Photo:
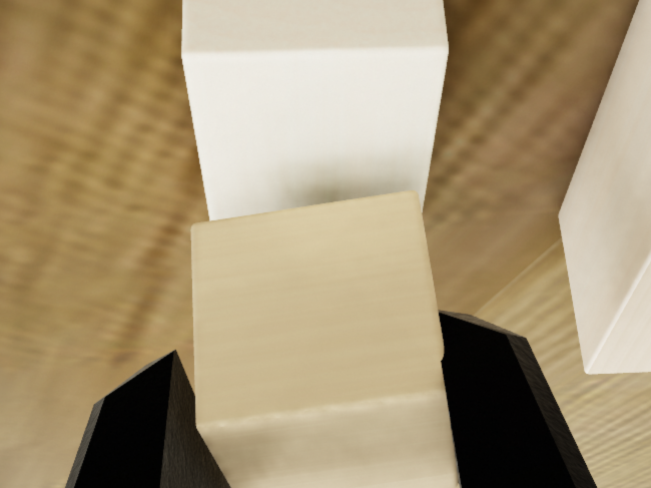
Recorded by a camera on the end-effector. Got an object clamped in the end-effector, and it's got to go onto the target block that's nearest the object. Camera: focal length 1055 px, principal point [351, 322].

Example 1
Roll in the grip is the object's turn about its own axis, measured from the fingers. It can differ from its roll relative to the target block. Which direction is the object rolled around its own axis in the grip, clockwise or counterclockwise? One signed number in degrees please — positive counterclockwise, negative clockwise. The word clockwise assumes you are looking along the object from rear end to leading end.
-1
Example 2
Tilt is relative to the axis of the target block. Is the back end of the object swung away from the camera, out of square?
No
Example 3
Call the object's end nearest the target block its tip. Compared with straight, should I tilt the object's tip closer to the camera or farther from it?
Closer to the camera.
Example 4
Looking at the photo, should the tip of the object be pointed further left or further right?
It should be pointed further right.
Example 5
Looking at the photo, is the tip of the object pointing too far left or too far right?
It's pointing too far left.
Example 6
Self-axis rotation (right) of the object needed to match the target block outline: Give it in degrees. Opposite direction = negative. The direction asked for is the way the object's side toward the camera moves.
8
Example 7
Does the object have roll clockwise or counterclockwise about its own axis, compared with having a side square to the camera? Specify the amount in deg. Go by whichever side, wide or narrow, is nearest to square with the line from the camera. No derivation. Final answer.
5 degrees counterclockwise
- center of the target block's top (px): [316, 201]
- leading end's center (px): [319, 267]
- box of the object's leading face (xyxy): [189, 186, 429, 334]
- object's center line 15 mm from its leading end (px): [329, 366]
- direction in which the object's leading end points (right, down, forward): [-0.10, -0.85, 0.51]
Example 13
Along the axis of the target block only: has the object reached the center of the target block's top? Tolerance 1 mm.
no
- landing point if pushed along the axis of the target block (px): [316, 201]
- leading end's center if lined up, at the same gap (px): [319, 267]
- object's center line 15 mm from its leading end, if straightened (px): [324, 371]
